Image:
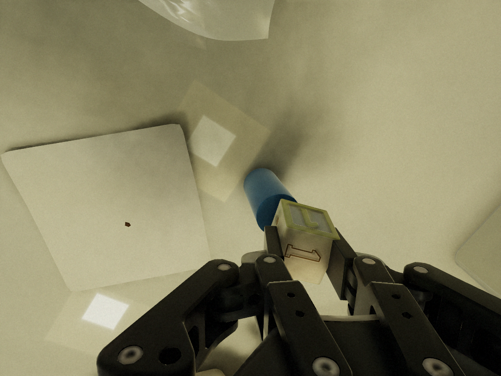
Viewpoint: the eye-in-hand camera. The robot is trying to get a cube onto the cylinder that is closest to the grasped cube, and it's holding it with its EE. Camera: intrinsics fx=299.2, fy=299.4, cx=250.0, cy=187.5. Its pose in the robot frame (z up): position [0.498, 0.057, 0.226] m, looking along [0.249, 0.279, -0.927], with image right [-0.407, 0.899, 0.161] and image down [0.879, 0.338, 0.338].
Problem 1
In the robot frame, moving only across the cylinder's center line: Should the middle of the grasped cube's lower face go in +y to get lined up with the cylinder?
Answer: No

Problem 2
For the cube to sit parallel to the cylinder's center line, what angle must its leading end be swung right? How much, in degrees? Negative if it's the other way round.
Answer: -8

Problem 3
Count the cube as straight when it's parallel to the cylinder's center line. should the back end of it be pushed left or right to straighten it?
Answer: right

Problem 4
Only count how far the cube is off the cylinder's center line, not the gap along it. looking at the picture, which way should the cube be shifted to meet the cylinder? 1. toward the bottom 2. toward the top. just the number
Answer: 2

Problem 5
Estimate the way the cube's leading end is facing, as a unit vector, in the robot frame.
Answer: [-0.13, 0.10, -0.99]

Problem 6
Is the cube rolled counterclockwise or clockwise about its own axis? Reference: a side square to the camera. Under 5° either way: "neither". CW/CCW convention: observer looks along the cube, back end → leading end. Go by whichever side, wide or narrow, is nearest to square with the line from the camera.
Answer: Clockwise

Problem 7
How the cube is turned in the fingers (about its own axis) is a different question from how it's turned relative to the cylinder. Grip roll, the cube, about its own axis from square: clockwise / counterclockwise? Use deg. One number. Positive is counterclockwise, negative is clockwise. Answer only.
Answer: -14

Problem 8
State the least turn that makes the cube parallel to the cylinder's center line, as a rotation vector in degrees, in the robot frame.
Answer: [-6, -7, 0]

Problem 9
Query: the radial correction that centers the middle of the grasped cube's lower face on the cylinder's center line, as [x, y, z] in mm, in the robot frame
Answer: [1.1, -8.2, 0.0]

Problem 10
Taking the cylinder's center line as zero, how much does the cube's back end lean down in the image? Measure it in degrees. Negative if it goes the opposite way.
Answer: 4

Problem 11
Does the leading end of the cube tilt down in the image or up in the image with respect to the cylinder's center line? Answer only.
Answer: Up
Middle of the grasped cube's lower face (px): [295, 225]
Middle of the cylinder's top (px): [278, 215]
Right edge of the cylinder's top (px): [301, 214]
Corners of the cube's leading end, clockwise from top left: [280, 197], [327, 209], [309, 251], [265, 241]
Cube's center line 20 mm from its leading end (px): [301, 244]
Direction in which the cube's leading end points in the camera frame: [-0.02, -0.41, 0.91]
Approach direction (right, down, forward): [-0.16, -0.34, 0.93]
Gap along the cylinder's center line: 10.3 mm
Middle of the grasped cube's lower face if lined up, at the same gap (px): [283, 222]
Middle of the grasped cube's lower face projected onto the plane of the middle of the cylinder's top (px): [290, 218]
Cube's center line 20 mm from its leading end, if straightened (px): [306, 242]
